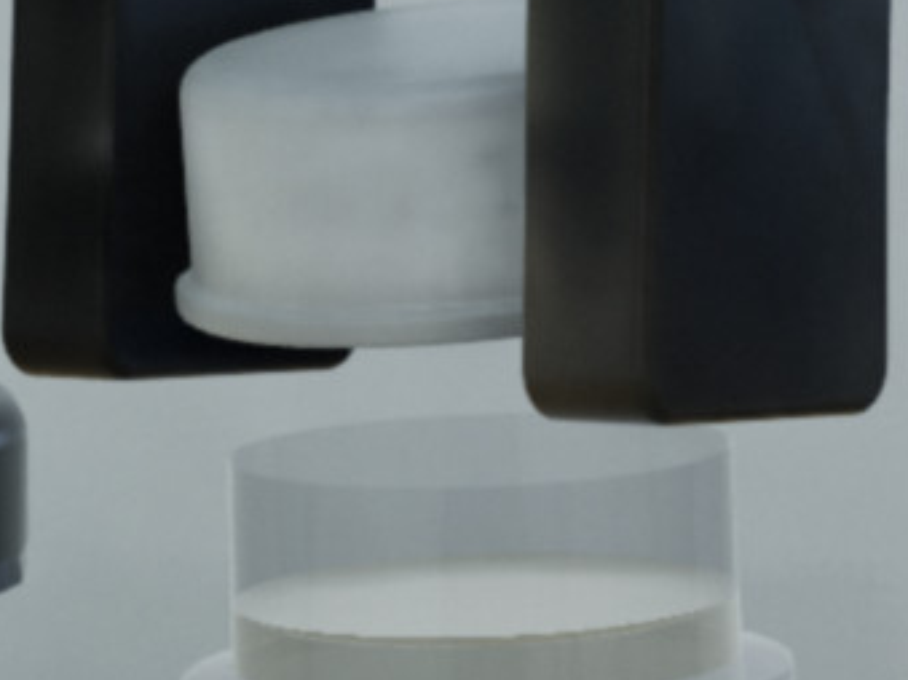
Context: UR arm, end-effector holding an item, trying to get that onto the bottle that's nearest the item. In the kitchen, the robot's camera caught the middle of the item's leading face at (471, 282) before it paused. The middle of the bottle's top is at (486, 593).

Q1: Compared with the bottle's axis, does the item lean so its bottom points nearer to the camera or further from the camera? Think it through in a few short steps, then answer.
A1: If it were straight, the item would be seen about 83° from end-on
It's seen about 79° from end-on
Its top leans 83 - 79 = 4° nearer to the camera, so its bottom points further from the camera
Answer: Further
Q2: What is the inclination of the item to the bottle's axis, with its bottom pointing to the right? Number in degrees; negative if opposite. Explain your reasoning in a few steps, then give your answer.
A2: Bottom at (471, 282)
10 mm back along its center line: (453, 85)
If it were straight, that would be at (464, 82)
The difference has a component of 11.7 px to the left
At about 20.15 px/mm, that's 11.7 / 20.15 = 0.6 mm
Its top leans asin(0.6 / 10) = 3° that way, so its bottom points to the right
Answer: 3
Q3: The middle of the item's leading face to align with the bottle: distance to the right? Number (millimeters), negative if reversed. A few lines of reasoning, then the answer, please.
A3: Bottom at (471, 282), bottle at (486, 593)
Gap along the axis ≈ 15.6 mm
Pushed straight on, it lands at (481, 593)
Its miss has a component of 4.6 px to the left
Scale that way ≈ 20.06 px/mm
Offset = 4.6 / 20.06 = 0.2 mm
Answer: 0.2
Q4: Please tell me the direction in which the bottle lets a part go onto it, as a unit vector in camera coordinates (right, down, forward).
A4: [0.03, 1.00, 0.04]
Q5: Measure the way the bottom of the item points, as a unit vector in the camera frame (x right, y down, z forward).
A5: [0.09, 0.99, 0.13]
